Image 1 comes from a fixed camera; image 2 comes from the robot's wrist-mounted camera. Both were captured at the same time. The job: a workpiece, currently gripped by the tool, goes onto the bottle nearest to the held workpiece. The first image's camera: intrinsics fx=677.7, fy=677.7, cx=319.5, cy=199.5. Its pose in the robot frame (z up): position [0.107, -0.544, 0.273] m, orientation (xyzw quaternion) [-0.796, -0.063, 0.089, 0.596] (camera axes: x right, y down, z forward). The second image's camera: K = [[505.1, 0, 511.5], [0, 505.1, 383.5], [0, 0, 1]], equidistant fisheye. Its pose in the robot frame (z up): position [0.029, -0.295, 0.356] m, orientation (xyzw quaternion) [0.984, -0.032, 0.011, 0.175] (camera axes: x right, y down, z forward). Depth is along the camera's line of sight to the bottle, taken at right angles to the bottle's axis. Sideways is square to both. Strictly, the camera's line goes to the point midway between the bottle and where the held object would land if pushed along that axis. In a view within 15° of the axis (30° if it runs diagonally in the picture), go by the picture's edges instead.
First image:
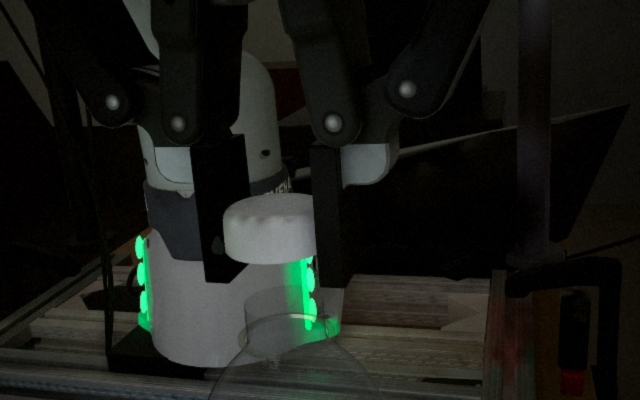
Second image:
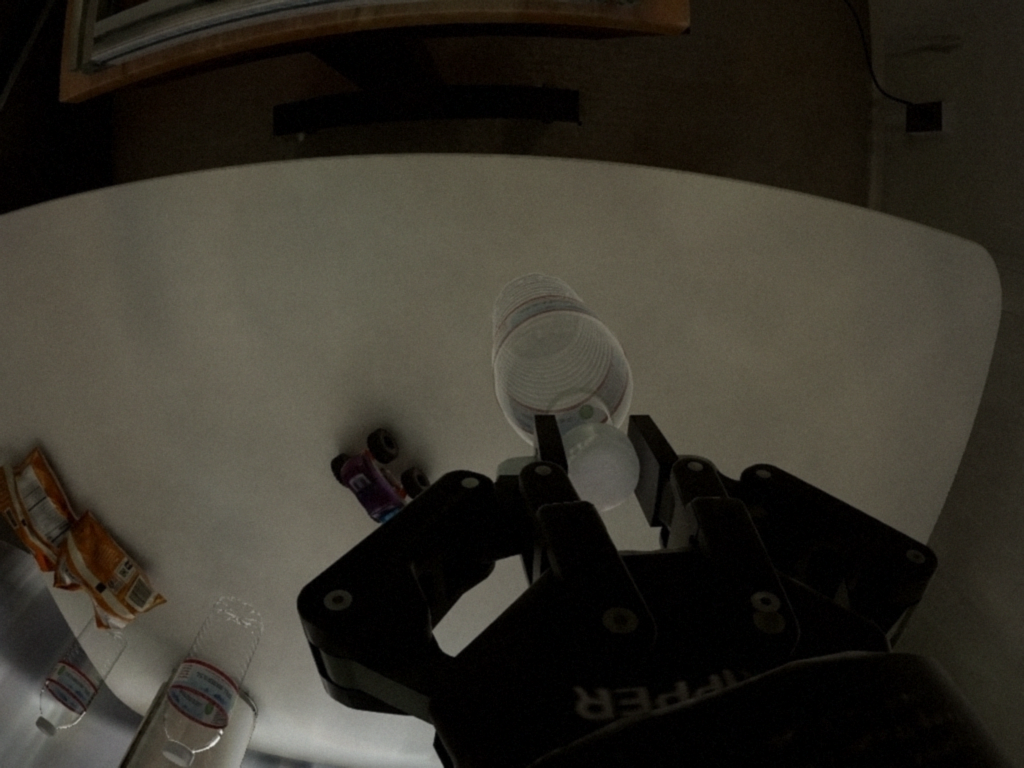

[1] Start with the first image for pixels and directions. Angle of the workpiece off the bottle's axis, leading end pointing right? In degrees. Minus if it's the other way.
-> +0.2
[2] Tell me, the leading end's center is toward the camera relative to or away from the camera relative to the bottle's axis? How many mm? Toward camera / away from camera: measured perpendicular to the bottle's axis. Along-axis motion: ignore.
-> Toward, 1.9 mm
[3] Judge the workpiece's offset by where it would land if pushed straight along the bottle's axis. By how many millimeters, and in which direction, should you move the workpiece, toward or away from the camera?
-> 1.9 mm away from the camera
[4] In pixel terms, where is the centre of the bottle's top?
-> (283, 301)
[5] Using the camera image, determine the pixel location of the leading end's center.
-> (277, 246)
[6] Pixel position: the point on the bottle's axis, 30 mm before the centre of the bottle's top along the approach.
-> (274, 198)
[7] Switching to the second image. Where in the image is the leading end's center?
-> (592, 461)
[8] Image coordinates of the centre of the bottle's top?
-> (583, 433)
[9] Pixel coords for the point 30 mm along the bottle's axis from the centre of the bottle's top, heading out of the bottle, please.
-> (598, 476)
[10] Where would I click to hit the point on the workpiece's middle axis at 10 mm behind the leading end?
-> (597, 476)
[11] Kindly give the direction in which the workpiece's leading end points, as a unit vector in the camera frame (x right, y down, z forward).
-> [-0.02, -0.34, 0.94]
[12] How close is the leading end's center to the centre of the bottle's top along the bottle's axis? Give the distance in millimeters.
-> 17.0 mm
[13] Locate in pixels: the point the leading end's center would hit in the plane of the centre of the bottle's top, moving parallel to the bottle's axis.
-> (584, 438)
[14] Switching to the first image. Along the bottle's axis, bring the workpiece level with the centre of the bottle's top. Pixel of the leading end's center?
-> (283, 303)
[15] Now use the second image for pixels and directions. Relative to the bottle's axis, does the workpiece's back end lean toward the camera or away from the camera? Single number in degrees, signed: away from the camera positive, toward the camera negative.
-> -0.7
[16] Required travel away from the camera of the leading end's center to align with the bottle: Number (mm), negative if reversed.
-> -1.9
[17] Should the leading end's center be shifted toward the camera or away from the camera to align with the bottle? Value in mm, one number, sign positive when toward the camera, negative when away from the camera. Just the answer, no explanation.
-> +1.9
